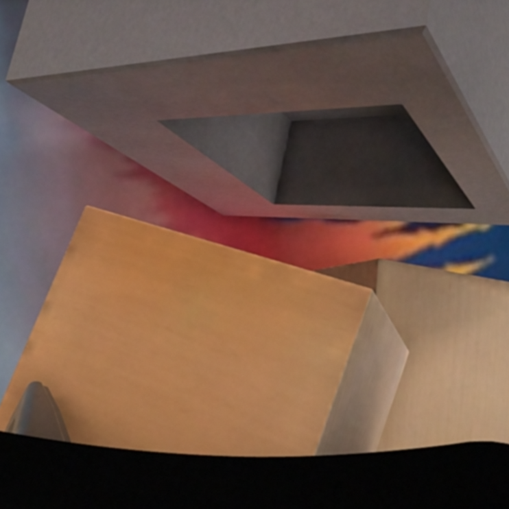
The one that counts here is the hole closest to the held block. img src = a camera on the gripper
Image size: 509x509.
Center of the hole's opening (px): (322, 166)
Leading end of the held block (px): (262, 284)
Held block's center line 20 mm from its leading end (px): (229, 370)
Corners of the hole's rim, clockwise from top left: (156, 120), (402, 103), (475, 209), (273, 204)
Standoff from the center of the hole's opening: 35.1 mm
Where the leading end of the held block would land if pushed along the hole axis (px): (292, 135)
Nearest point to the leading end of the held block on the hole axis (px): (295, 302)

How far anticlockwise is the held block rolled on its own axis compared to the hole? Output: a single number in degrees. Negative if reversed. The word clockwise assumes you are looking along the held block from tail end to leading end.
-11.6

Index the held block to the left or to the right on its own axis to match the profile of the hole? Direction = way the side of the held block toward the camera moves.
Left

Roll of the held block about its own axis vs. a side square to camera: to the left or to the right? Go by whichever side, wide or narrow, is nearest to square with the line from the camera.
Left

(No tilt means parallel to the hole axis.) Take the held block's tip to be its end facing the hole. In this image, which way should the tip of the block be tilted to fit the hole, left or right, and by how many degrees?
Left, 9.1 degrees

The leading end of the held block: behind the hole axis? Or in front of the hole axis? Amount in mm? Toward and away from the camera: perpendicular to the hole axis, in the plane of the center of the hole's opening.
In front, 16.4 mm
